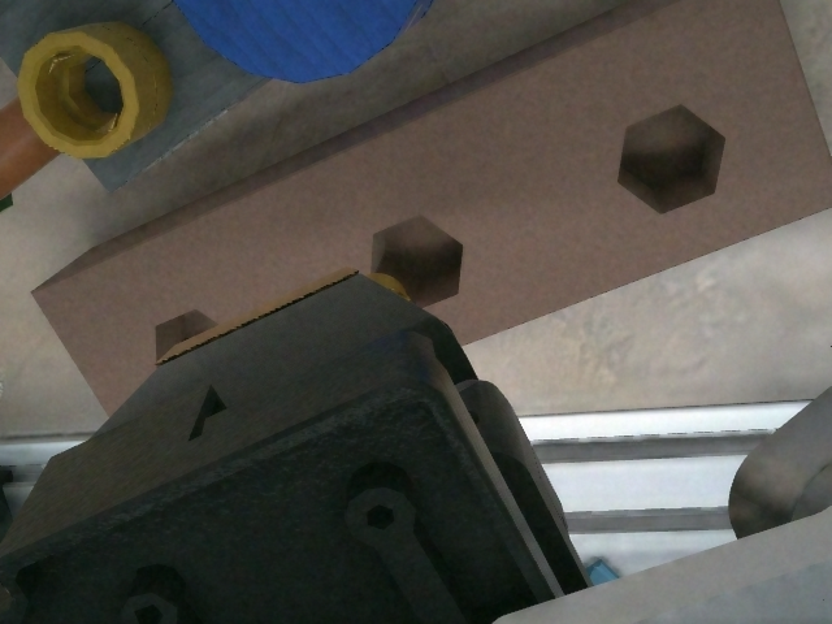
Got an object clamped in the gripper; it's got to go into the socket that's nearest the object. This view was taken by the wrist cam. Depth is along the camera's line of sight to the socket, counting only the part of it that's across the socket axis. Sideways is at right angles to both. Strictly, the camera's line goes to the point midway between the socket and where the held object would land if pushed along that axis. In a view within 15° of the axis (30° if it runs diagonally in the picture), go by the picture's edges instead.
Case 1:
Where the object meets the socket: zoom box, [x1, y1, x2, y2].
[290, 140, 520, 370]
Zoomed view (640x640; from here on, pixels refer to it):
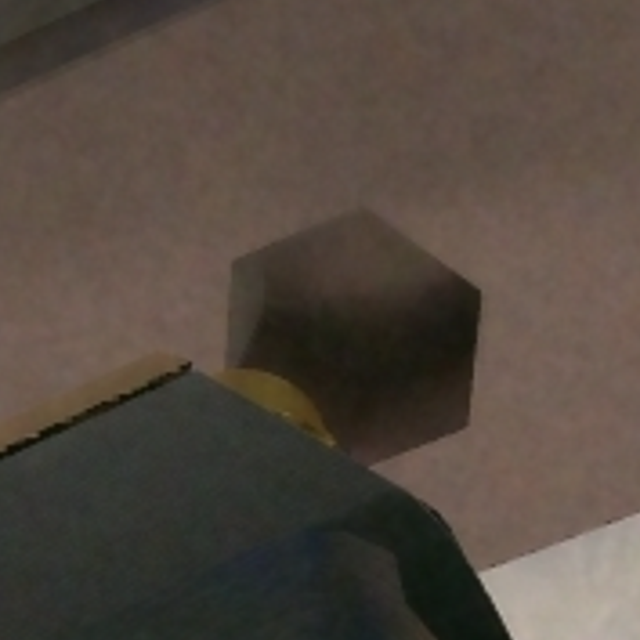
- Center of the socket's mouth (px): (350, 344)
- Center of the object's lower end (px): (243, 437)
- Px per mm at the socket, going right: 9.9
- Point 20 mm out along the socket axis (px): (323, 415)
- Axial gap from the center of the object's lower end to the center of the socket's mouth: 36.4 mm
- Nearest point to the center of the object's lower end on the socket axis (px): (297, 480)
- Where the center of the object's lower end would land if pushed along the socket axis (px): (303, 306)

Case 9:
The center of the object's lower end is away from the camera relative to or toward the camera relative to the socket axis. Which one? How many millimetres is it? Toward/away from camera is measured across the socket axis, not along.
Toward, 1.8 mm

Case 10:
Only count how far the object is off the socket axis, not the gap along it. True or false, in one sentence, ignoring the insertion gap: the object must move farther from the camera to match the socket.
True, it must move farther from the camera.

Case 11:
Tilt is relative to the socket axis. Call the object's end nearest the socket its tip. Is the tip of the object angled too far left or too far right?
Too far left

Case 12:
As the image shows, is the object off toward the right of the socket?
No

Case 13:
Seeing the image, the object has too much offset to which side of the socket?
The left

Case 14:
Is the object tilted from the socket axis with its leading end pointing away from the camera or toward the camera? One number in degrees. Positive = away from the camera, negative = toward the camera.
-0.5
